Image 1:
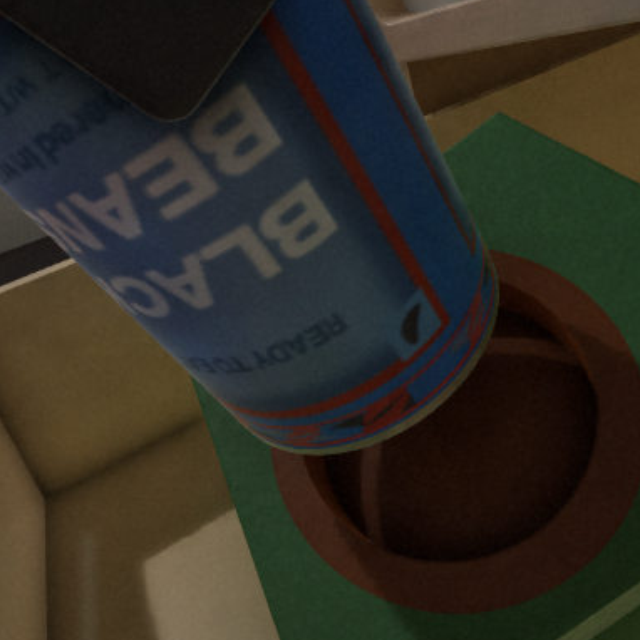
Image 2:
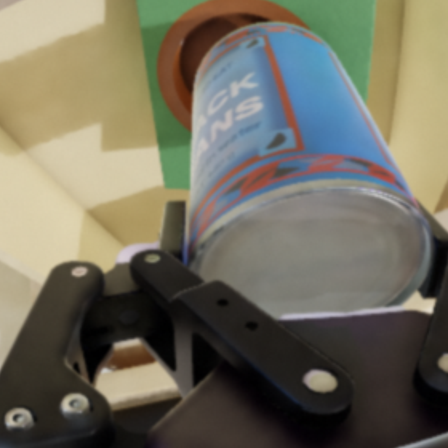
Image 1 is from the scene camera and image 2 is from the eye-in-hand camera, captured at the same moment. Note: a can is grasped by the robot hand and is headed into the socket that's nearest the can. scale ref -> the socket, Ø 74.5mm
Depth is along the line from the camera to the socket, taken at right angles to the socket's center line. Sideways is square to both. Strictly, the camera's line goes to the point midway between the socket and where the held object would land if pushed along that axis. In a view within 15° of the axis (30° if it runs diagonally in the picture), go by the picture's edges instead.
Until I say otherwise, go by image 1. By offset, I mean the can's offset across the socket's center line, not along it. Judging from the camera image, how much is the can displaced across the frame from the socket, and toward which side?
3.9 mm toward the left
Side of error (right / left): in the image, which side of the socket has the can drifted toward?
Left
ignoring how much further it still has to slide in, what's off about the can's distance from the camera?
it's too far
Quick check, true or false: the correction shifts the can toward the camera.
True
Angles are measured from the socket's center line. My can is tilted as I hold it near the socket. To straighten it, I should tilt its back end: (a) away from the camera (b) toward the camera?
b
